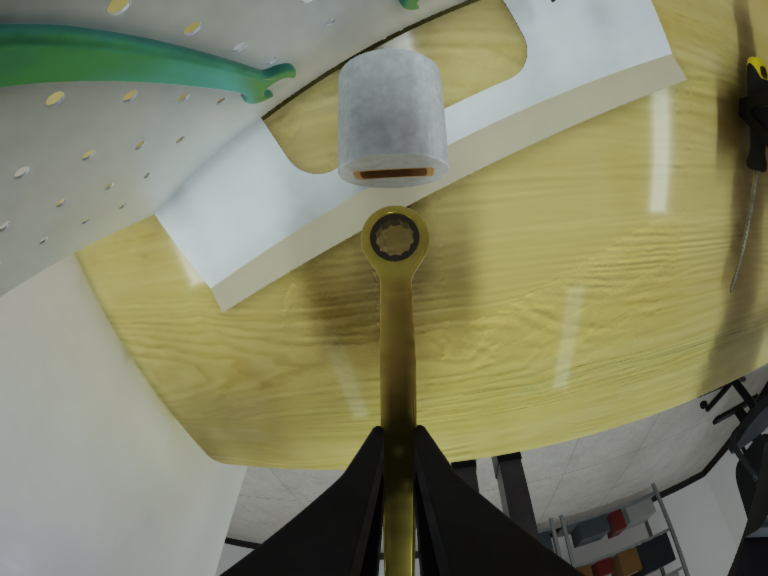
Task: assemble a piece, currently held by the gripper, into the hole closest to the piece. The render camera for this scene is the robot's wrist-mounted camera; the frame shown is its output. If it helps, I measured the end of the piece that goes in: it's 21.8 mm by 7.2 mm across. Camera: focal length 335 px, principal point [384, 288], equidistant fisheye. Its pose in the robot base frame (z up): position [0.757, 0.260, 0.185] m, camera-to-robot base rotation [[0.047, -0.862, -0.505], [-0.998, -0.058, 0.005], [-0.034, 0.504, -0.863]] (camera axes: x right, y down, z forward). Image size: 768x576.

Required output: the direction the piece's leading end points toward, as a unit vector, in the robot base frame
[0.80, 0.07, -0.60]
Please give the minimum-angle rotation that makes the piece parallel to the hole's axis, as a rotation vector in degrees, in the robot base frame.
[1, -8, 0]
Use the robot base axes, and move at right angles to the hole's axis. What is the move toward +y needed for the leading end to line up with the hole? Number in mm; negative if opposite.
0
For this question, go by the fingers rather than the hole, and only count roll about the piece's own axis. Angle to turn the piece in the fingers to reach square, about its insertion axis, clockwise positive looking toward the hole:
+3°
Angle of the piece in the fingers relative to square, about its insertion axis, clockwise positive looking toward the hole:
-3°
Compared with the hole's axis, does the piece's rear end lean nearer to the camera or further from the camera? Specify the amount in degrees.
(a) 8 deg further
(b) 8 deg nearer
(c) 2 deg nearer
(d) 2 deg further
b
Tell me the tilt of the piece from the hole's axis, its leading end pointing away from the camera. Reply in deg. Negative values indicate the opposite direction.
8
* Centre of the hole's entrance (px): [393, 173]
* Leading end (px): [394, 207]
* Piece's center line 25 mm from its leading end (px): [396, 283]
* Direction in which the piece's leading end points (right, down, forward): [-0.02, -0.99, 0.12]
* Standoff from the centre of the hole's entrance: 13 mm
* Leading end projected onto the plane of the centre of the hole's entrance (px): [393, 171]
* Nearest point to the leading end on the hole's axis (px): [395, 208]
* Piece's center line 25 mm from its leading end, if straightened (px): [396, 283]
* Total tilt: 8 deg
